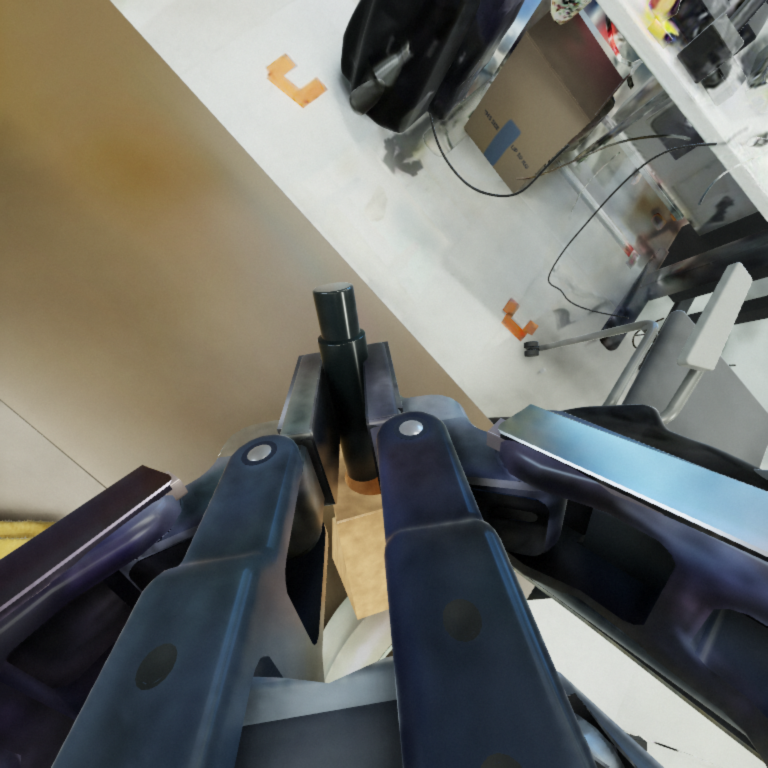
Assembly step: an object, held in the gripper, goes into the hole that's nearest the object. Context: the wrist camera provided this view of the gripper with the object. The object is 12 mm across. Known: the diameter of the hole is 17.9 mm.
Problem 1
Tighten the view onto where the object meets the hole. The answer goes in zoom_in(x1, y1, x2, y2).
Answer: zoom_in(270, 360, 480, 570)
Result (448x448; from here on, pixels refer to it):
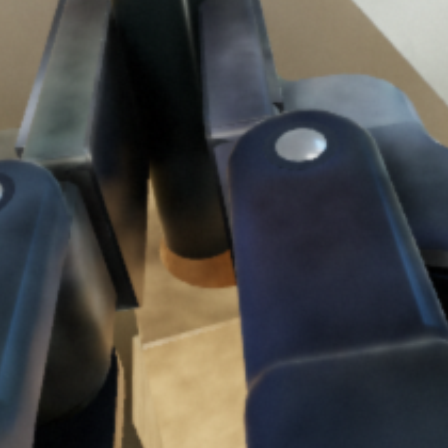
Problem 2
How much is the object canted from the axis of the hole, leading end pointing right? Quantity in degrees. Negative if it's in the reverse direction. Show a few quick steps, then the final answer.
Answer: Leading end at (203, 230)
30 mm back along its center line: (171, 54)
If it were straight, that would be at (178, 51)
The difference has a component of 6.9 px left
At about 7.94 px/mm, that's 6.9 / 7.94 = 0.9 mm
Its back end leans asin(0.9 / 30) = 2° that way, so its leading end points right
=> 2
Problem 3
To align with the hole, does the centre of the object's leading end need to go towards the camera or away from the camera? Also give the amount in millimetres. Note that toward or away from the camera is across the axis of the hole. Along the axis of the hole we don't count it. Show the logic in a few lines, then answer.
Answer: Leading end at (203, 230), hole at (220, 240)
Gap along the axis ≈ 0.9 mm
Pushed straight in, it lands at (204, 235)
Its miss has a component of 8.3 px away from the camera
Scale that way ≈ 4.78 px/mm
Offset = 8.3 / 4.78 = 1.7 mm
=> towards, 1.7 mm
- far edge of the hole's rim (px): (214, 200)
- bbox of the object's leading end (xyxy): [163, 202, 244, 261]
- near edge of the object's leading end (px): (207, 260)
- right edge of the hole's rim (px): (281, 231)
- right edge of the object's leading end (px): (243, 223)
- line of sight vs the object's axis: 47°
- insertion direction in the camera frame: [0.08, 0.87, 0.48]
